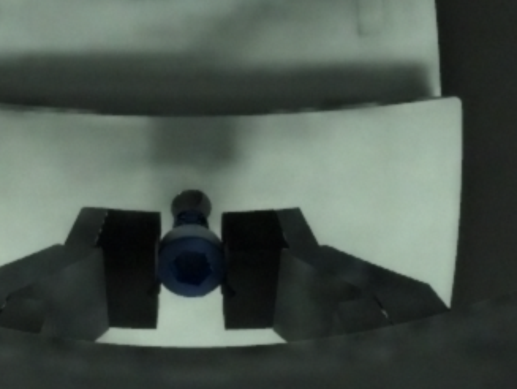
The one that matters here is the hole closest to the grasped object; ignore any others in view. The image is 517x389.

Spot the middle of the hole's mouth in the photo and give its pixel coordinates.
(191, 208)

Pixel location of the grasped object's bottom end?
(190, 224)

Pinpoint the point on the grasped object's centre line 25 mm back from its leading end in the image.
(189, 261)

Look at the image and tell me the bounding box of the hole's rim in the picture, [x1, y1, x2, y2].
[171, 190, 210, 225]

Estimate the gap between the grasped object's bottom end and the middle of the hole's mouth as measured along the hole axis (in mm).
0.5 mm

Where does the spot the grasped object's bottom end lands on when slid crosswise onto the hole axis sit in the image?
(191, 208)

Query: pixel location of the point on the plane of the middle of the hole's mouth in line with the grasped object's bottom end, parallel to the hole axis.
(190, 224)

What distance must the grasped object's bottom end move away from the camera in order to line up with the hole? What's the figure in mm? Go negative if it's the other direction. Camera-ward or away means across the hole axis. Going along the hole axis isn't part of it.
-3.8

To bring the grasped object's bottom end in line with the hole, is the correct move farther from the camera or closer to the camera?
closer

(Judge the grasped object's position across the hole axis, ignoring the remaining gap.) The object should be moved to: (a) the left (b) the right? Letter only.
b

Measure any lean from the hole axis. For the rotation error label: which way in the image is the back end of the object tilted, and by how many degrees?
Left, 6°

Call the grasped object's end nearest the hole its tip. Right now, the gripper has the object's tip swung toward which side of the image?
Right

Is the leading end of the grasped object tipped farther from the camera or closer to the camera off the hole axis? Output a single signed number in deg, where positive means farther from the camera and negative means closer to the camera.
+3
